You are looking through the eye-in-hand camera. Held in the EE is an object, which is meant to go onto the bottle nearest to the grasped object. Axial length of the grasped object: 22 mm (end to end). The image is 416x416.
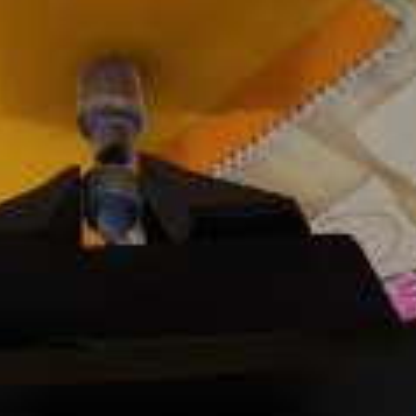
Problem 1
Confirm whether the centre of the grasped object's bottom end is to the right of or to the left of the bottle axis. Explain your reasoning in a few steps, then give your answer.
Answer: Leading end at [109, 186], bottle at [114, 157]
Gap along the axis ≈ 15.0 mm
Pushed straight on, it lands at [105, 149]
Its miss has a component of 7.5 px to the left
Scale that way ≈ 3.32 px/mm
Offset = 7.5 / 3.32 = 2.3 mm
Final answer: left

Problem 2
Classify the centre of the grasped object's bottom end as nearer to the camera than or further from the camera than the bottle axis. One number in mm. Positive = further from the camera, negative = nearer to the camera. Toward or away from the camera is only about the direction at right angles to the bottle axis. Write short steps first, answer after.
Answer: Leading end at [109, 186], bottle at [114, 157]
Gap along the axis ≈ 15.0 mm
Pushed straight on, it lands at [105, 149]
Its miss has a component of 9.0 px nearer to the camera
Scale that way ≈ 2.34 px/mm
Offset = 9.0 / 2.34 = 3.8 mm
Final answer: -3.8

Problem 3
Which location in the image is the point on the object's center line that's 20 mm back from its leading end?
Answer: [113, 232]

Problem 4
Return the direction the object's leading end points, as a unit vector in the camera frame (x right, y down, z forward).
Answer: [-0.08, -0.55, 0.83]

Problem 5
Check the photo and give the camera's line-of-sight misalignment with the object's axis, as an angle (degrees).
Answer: 36°

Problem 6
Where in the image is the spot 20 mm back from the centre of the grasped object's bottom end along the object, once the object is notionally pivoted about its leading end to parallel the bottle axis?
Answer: [114, 243]
